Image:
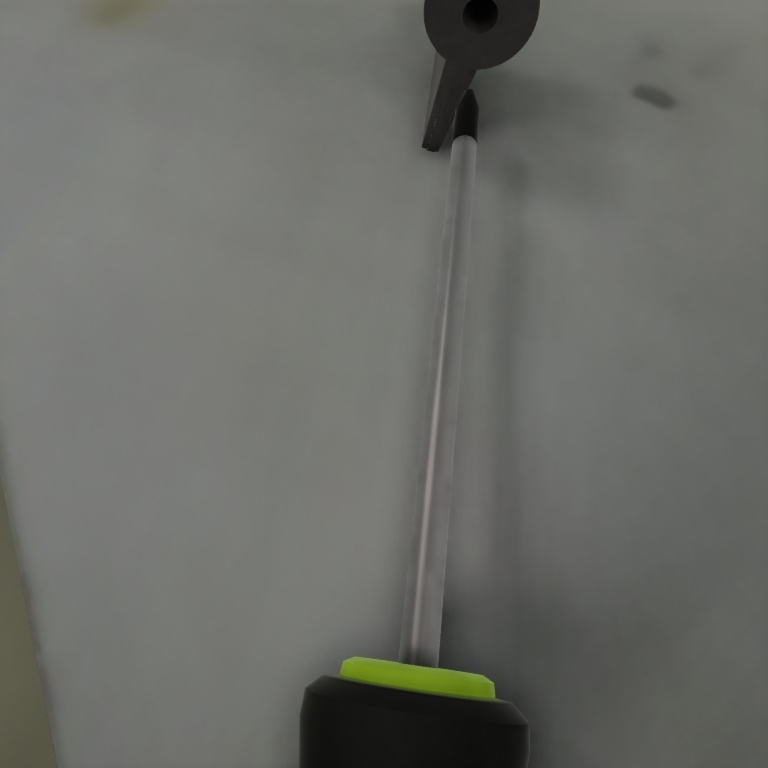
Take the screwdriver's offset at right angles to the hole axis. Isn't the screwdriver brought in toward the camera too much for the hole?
No
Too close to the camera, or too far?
Too far.
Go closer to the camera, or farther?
Closer.
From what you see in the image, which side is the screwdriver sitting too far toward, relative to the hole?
The left
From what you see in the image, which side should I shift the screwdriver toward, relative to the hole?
The right
